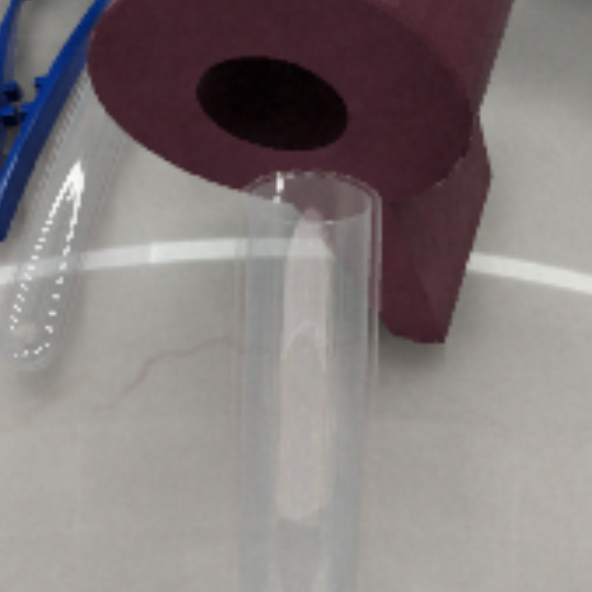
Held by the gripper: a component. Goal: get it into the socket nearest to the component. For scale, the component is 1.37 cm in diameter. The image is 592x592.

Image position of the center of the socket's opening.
(271, 106)
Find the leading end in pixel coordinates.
(309, 199)
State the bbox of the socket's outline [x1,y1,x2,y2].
[196, 56, 347, 150]
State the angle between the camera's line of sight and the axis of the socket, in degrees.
49.4 deg
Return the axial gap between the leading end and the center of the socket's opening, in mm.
12.0 mm
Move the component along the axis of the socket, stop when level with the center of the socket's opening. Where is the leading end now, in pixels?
(341, 122)
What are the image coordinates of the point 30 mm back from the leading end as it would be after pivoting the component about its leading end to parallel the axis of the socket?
(216, 464)
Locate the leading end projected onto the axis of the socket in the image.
(235, 183)
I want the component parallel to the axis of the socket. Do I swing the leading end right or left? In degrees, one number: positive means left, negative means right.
-16.2
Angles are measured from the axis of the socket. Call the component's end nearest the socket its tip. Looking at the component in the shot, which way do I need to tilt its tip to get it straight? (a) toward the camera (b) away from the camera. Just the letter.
b
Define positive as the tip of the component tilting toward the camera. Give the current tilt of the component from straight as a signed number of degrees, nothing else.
5.7
